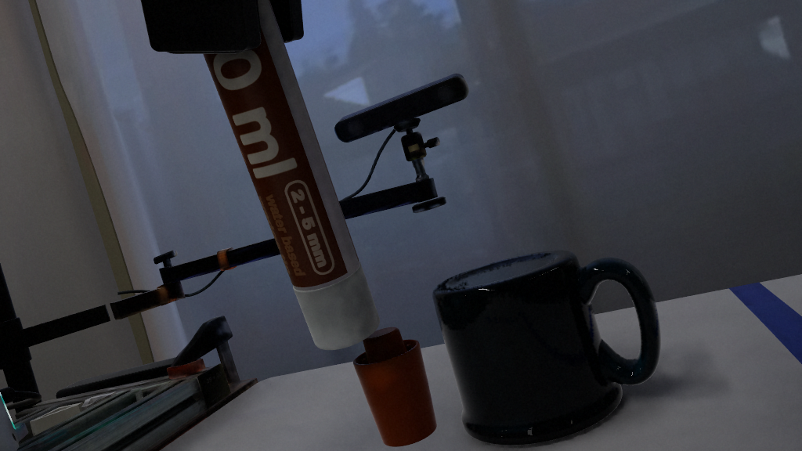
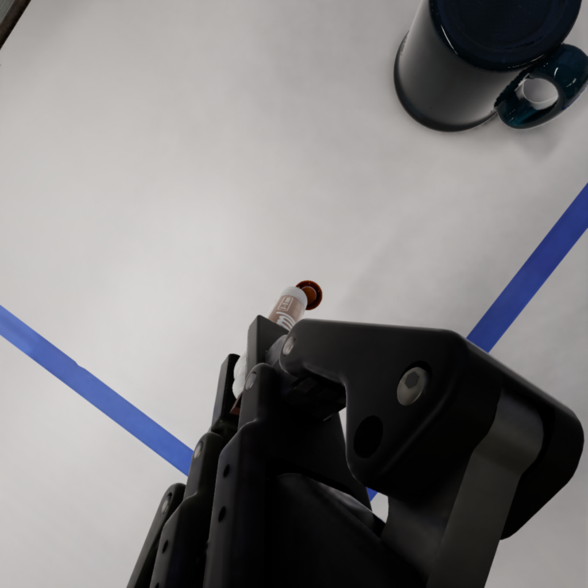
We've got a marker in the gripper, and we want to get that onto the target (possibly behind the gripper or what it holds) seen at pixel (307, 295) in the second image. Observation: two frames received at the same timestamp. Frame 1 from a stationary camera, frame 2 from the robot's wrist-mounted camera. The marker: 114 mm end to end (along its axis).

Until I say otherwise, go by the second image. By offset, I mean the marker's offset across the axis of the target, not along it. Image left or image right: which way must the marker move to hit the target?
Image right
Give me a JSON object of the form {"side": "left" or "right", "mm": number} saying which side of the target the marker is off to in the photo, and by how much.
{"side": "left", "mm": 8.5}
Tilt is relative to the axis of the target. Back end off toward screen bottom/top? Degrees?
Toward screen bottom, 14°
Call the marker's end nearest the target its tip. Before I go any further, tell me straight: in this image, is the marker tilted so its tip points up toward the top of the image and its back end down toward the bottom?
Yes
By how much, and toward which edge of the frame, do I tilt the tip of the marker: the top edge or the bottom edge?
14° toward the bottom edge
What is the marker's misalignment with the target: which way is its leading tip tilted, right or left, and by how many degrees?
Right, 5 degrees
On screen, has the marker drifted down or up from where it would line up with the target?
Down
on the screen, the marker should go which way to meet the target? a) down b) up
b
